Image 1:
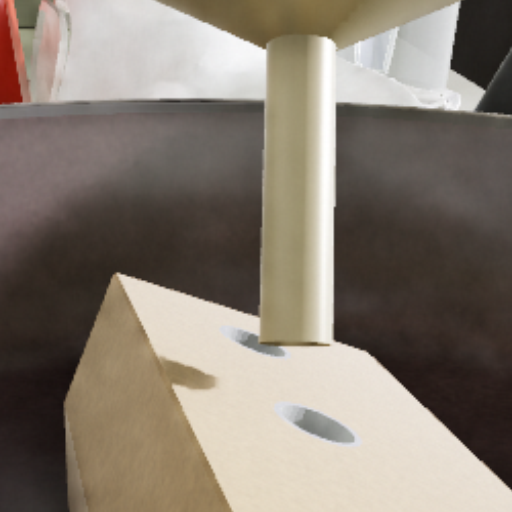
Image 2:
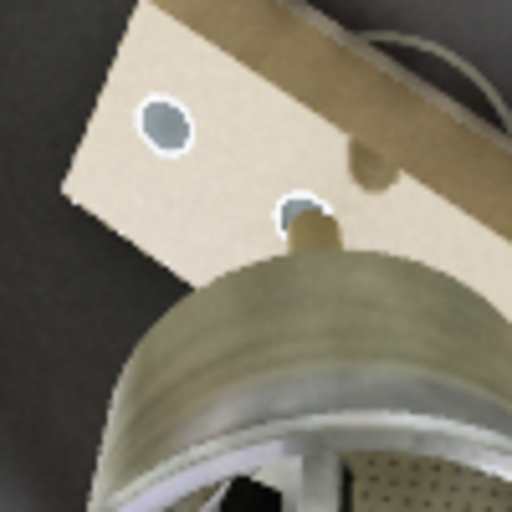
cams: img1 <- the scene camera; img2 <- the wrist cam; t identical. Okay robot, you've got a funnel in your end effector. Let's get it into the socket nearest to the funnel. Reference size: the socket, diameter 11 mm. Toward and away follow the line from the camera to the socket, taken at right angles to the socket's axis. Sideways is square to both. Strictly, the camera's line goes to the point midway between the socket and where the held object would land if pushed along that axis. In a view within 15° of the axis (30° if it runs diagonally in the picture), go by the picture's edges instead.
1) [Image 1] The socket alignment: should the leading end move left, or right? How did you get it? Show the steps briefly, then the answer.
Leading end at (295, 344), socket at (317, 423)
Gap along the axis ≈ 8.9 mm
Pushed straight in, it lands at (271, 402)
Its miss has a component of 50.7 px left
Scale that way ≈ 7.34 px/mm
Offset = 50.7 / 7.34 = 6.9 mm
So: right
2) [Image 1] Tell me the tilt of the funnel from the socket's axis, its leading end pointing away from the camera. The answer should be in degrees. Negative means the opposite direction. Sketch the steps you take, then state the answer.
If it were straight, the funnel would be seen about 78° from end-on
It's seen about 94° from end-on
Its rear end leans 94 - 78 = 16° away from the camera, so its leading end points toward the camera
So: -16
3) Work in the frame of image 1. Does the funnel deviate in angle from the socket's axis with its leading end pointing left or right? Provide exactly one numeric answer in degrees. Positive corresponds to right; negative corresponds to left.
22
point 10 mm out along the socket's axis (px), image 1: (345, 357)
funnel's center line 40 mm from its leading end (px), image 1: (301, 64)
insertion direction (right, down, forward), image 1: [-0.37, 0.92, 0.11]
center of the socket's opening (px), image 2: (305, 223)
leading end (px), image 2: (313, 234)
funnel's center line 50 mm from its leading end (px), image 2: (327, 412)
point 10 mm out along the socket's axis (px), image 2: (282, 249)
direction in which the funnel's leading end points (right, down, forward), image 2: [-0.06, -0.31, 0.95]
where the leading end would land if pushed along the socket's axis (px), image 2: (333, 211)
